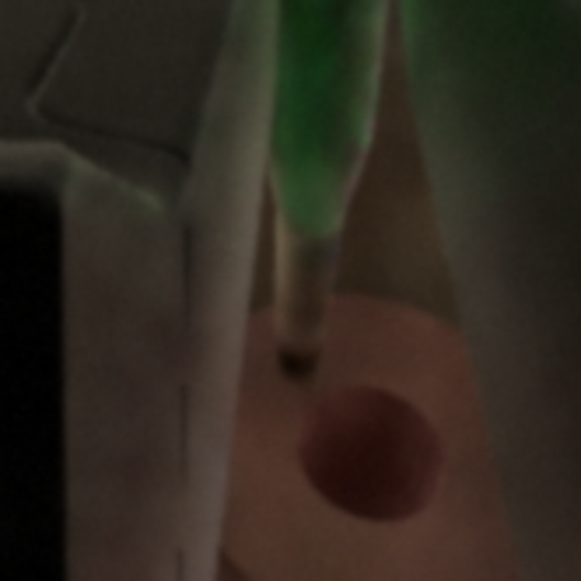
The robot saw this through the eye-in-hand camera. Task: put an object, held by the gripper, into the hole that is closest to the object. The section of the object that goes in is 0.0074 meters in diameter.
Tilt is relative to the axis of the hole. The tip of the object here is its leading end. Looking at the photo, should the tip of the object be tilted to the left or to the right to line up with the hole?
To the left.
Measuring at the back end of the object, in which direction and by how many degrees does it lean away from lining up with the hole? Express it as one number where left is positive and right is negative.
+7°
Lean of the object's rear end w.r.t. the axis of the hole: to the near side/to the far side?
near side
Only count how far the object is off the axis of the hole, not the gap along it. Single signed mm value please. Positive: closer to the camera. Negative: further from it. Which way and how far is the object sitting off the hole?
-3.7
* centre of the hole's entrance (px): [370, 451]
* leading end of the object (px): [298, 365]
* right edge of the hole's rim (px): [445, 477]
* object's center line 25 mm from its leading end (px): [317, 97]
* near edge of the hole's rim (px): [354, 517]
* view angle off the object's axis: 38°
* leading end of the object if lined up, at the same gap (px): [374, 439]
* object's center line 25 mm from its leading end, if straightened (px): [365, 99]
